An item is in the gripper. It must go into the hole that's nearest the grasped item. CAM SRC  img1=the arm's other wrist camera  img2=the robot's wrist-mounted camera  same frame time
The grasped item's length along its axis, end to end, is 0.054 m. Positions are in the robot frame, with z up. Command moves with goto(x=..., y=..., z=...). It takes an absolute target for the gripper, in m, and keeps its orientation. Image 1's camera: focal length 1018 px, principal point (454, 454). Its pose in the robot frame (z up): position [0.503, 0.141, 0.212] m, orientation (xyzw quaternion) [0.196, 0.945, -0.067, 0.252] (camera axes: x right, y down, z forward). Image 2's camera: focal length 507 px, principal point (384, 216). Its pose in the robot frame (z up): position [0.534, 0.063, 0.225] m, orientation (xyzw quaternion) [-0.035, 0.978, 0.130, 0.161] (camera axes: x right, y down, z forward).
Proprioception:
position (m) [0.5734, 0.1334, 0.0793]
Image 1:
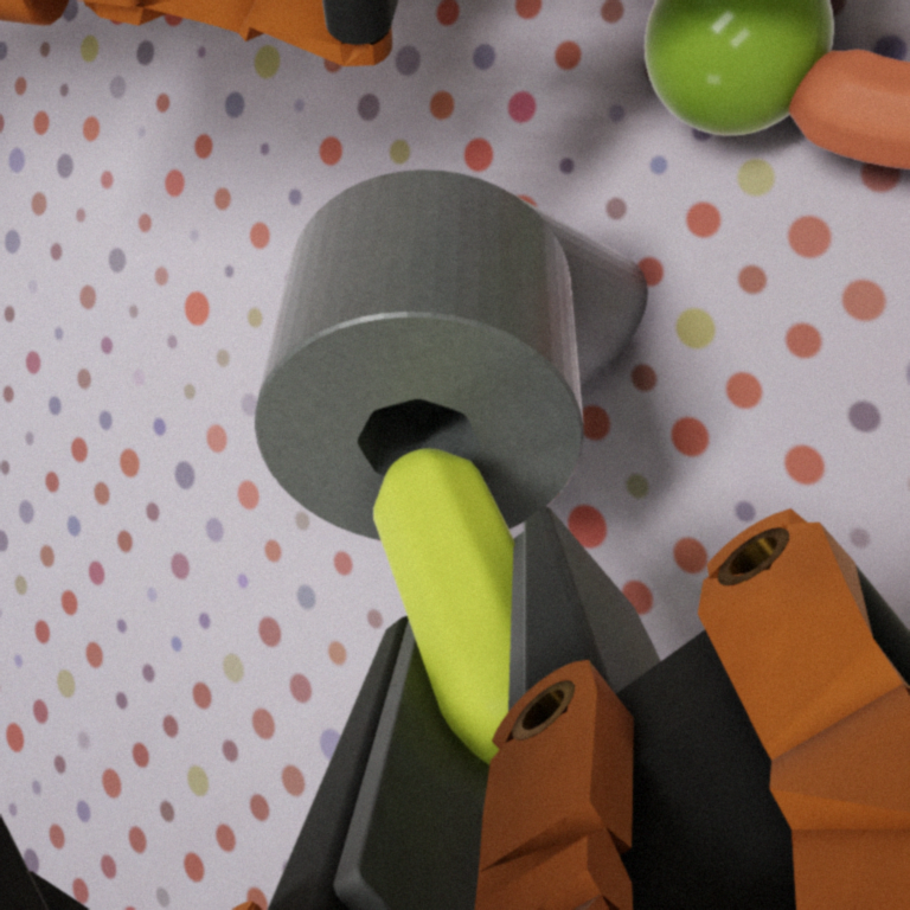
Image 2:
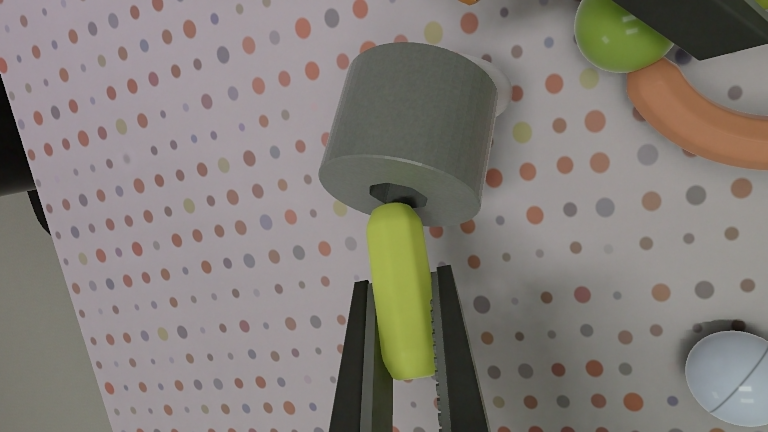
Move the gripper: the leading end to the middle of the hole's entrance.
goto(x=0.5707, y=0.1286, z=0.0808)
